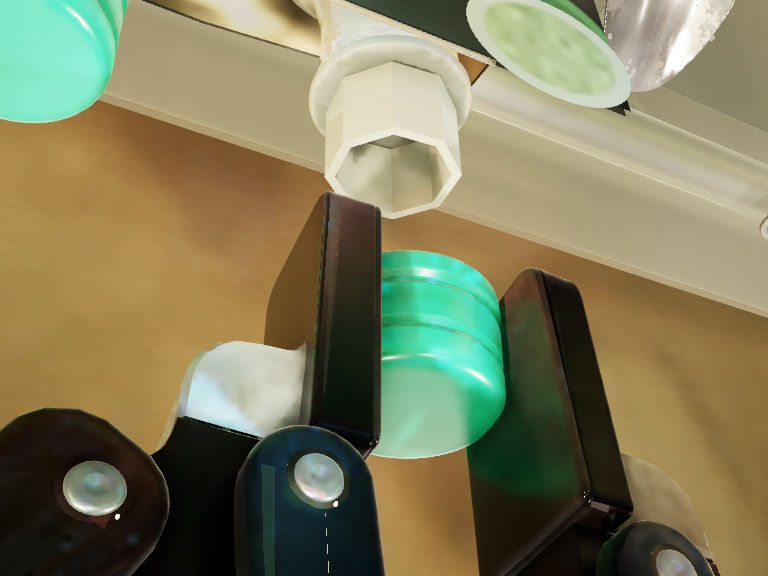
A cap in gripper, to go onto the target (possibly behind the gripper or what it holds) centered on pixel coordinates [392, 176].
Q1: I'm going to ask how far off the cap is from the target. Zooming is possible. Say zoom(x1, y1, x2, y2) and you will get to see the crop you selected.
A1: zoom(240, 20, 710, 490)
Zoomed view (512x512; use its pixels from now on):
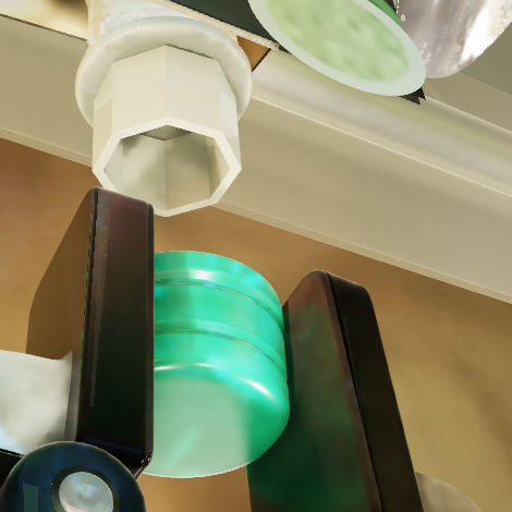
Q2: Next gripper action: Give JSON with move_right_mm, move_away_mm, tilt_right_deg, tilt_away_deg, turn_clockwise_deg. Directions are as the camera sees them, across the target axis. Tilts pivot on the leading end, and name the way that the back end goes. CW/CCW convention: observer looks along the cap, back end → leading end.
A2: {"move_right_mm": -1.2, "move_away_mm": -2.7, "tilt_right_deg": 3, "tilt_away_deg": 6, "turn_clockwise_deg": 0}
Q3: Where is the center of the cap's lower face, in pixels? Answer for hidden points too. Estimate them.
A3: [181, 314]
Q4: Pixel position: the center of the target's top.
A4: [166, 170]
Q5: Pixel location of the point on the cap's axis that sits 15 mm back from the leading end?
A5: [180, 413]
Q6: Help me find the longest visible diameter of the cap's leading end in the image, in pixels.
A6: 200 px
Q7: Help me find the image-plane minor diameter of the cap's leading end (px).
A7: 126 px
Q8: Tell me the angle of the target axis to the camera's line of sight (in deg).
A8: 48.2°
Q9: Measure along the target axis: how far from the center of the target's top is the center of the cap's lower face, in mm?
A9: 22.0 mm
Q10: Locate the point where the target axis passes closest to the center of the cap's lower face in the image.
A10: [171, 302]
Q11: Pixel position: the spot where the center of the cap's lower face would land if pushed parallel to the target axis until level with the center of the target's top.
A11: [175, 182]
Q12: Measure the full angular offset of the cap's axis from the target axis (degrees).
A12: 6.2°
